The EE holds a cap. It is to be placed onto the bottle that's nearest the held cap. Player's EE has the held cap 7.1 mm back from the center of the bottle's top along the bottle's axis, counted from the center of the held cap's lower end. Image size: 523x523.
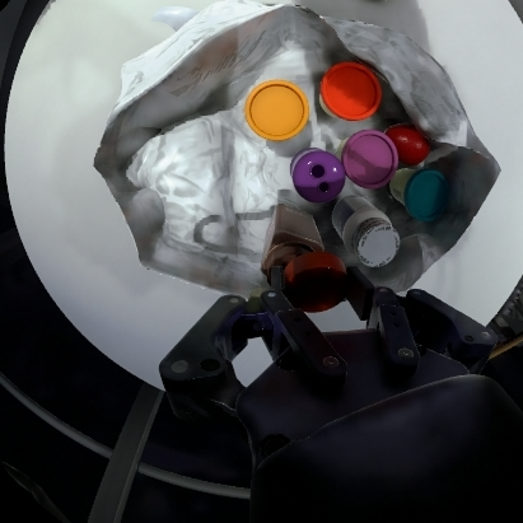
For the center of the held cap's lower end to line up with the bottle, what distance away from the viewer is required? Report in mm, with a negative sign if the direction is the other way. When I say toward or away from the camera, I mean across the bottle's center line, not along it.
1.4
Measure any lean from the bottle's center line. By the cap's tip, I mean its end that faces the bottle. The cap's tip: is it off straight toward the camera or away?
Toward, by 10°.
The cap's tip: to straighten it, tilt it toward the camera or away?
Away, by 10°.
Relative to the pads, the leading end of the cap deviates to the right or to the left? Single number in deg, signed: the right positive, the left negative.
0
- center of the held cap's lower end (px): [314, 277]
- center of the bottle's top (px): [292, 276]
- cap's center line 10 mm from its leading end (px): [316, 287]
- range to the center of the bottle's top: 17.4 cm
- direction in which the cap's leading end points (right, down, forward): [-0.01, -0.54, 0.84]
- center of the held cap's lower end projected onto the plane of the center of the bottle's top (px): [313, 271]
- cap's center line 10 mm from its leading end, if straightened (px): [316, 285]
